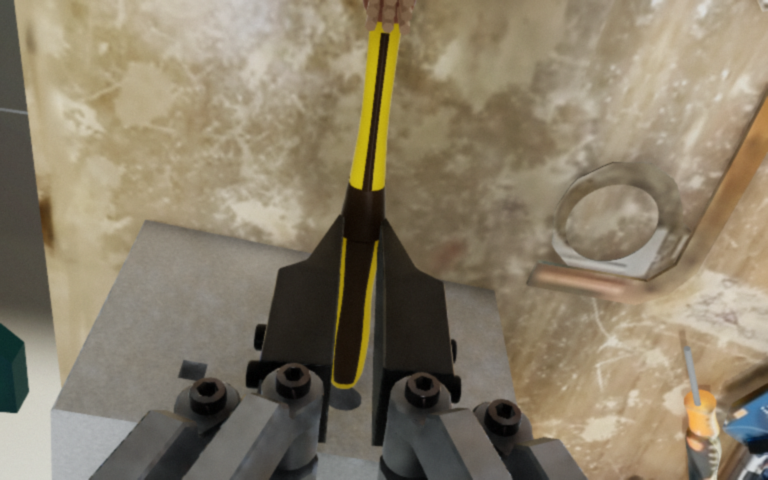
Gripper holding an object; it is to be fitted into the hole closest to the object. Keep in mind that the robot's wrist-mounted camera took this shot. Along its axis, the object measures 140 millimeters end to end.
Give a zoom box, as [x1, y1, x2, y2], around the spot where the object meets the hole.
[300, 300, 460, 460]
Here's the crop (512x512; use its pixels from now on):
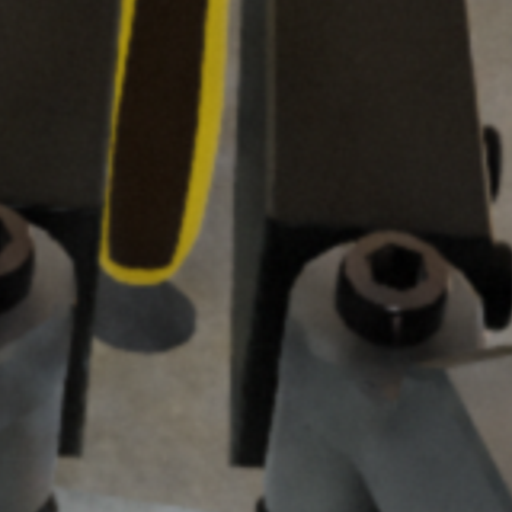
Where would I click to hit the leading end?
(137, 273)
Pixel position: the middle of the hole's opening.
(134, 310)
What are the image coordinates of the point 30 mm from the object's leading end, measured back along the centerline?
(161, 69)
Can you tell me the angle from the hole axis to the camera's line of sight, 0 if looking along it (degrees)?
43°
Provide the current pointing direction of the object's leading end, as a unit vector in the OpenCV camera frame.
[-0.11, 0.73, 0.68]
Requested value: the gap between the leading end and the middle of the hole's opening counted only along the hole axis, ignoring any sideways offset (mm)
1.3 mm
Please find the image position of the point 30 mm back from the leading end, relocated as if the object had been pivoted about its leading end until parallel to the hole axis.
(210, 43)
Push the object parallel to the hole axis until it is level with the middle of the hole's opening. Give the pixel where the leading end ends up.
(134, 282)
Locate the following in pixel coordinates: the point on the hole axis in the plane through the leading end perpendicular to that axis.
(137, 301)
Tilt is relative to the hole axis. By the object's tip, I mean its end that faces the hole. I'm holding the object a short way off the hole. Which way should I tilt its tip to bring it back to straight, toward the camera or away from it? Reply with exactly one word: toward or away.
toward
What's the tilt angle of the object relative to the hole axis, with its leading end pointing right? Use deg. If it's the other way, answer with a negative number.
6
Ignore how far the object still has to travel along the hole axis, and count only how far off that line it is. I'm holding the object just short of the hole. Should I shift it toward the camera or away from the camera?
I should shift it toward the camera.
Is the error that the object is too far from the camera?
Yes
